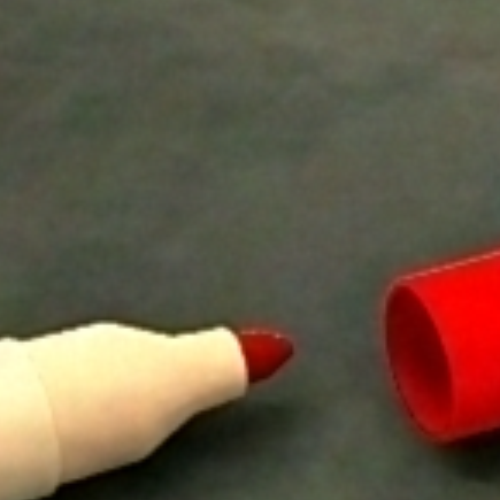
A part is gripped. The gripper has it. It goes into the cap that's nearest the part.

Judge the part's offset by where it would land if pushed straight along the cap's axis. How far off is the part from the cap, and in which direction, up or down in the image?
4.4 mm up

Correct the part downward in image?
Yes

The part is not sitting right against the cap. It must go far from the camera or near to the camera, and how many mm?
Near to the camera, by 8.7 mm.

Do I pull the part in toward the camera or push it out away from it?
Pull it in toward the camera, 8.7 mm.
